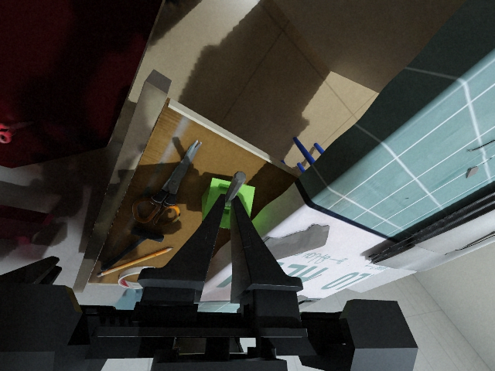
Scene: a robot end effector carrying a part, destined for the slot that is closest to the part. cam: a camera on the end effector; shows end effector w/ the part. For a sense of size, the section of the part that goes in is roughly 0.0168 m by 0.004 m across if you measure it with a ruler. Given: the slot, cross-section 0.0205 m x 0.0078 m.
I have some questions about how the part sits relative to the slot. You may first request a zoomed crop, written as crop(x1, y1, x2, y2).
crop(170, 150, 270, 250)
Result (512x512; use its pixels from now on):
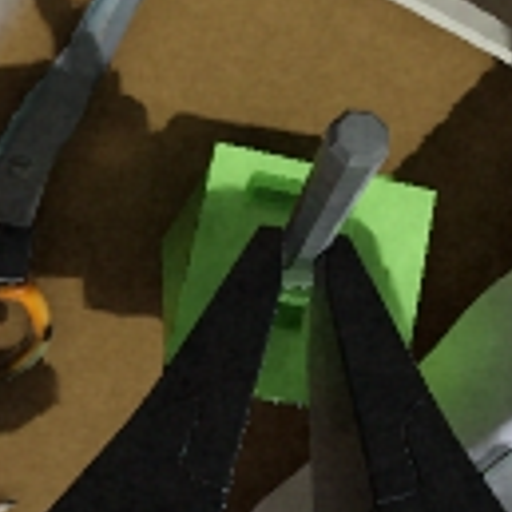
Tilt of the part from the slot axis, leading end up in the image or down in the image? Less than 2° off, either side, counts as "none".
Down
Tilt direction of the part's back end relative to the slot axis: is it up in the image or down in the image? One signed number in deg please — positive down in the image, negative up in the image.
-4
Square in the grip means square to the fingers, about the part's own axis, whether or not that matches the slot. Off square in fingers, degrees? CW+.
-6°
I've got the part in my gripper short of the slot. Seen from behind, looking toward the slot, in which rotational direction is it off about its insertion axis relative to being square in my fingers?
Counter-clockwise
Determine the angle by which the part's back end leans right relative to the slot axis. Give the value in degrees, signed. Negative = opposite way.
1
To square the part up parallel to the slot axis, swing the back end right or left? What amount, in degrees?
1° left
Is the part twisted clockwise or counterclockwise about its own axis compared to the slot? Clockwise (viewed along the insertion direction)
Counterclockwise
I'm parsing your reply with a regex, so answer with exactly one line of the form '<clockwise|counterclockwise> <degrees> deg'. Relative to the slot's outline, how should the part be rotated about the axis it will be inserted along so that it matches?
clockwise 10 deg
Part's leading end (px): (279, 288)
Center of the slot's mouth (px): (265, 308)
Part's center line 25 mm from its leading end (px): (293, 261)
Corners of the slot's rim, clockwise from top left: (225, 282), (312, 300), (306, 333), (217, 316)
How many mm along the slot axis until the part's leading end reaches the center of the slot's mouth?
Unclear from nearly end-on: probably 23 to 45 mm. A look from the side would help.
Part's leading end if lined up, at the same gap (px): (278, 291)
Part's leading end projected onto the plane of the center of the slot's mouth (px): (266, 305)
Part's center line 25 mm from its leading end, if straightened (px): (291, 272)
